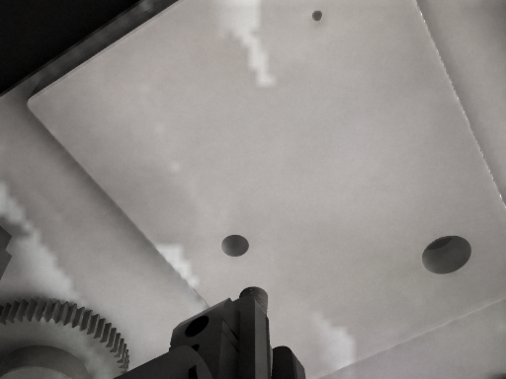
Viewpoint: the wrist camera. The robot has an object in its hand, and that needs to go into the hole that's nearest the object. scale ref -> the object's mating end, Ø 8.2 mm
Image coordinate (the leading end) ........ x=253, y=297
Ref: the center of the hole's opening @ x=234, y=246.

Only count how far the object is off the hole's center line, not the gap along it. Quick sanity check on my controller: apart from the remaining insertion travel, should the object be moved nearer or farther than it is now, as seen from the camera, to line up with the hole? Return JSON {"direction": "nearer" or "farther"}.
{"direction": "farther"}
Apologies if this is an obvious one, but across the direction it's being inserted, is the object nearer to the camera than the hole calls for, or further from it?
nearer
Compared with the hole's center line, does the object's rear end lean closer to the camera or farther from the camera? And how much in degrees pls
closer, 2.9 degrees
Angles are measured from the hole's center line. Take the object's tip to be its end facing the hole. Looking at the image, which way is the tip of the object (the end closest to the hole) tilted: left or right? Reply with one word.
right
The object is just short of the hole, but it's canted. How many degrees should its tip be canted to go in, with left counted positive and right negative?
+7.4°
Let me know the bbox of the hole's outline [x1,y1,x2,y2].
[221, 235, 248, 256]
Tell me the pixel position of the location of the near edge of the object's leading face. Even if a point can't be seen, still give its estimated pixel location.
x=253, y=286
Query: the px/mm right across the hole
3.0
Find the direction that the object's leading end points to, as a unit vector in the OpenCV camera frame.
[0.08, -0.50, 0.86]
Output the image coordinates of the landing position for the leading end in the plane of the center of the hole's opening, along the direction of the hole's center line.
x=249, y=234
